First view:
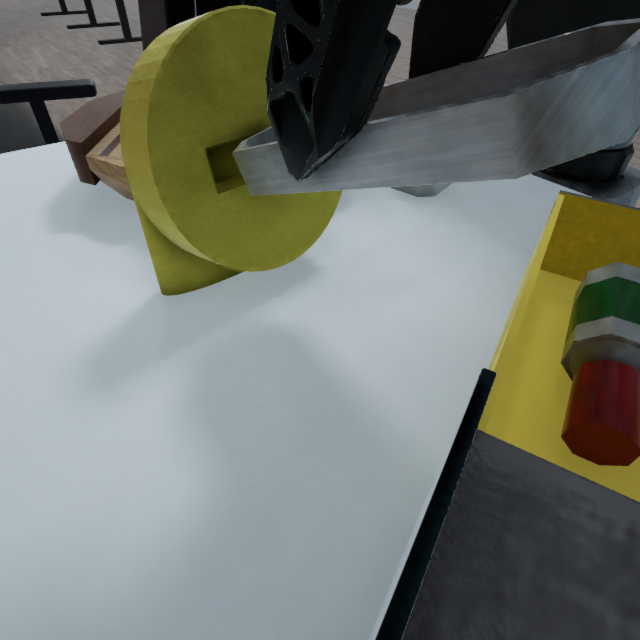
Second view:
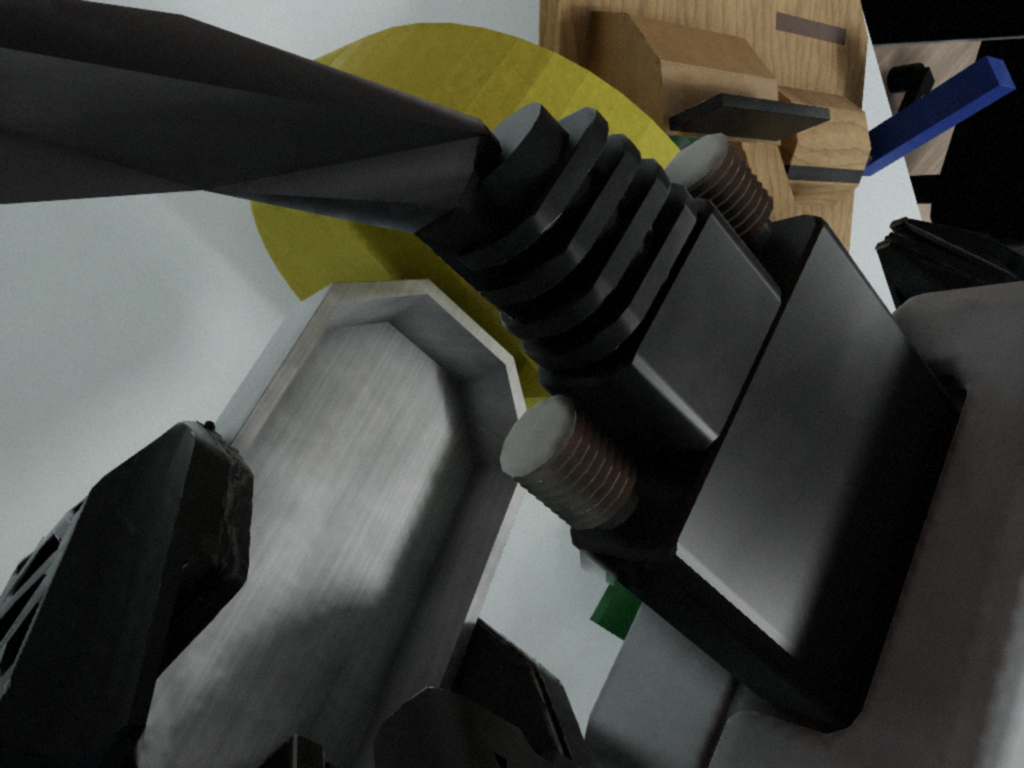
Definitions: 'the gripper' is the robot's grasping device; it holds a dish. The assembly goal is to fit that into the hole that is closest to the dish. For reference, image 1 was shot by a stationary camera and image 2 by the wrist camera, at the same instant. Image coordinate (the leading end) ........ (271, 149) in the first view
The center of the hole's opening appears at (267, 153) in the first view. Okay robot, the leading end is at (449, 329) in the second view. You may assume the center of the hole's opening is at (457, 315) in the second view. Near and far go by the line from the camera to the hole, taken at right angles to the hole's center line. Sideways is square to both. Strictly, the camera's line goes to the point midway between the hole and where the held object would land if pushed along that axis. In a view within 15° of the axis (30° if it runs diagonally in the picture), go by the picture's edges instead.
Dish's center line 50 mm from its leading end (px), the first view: (349, 134)
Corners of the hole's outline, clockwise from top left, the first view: (204, 148), (311, 116), (317, 157), (217, 194)
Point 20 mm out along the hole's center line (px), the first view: (294, 154)
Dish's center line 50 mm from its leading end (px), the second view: (355, 513)
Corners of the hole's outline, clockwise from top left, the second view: (345, 225), (397, 209), (559, 396), (504, 398)
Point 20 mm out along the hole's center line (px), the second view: (417, 380)
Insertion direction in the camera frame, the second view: [0.43, -0.78, 0.46]
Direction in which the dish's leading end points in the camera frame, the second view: [0.33, -0.77, 0.54]
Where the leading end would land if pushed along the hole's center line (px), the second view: (460, 311)
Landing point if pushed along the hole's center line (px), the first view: (264, 149)
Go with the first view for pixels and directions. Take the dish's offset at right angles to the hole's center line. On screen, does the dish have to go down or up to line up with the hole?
Down
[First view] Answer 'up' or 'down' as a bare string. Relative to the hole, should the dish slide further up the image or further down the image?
down
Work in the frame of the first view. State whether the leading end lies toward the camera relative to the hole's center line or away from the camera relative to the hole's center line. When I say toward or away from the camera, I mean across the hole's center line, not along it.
Toward
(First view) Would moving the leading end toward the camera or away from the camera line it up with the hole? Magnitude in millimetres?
Away, 1.9 mm
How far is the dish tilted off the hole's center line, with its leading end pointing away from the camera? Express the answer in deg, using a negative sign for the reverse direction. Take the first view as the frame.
+1
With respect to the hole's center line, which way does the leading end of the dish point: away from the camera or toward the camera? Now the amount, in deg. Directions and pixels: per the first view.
Away, 1°
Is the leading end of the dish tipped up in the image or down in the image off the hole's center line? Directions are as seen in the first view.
Down
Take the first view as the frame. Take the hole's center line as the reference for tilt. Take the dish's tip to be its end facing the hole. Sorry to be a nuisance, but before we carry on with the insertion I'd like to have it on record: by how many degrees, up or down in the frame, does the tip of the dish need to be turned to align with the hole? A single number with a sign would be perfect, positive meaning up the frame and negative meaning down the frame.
+7°
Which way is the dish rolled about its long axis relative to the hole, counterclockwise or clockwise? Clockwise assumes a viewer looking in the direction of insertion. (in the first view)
Counterclockwise
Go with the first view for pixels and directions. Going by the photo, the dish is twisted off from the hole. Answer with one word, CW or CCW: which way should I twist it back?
CW
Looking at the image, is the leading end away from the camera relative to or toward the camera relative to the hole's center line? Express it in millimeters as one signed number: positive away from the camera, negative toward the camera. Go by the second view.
-2.6
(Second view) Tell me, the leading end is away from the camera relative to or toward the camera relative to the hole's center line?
Toward
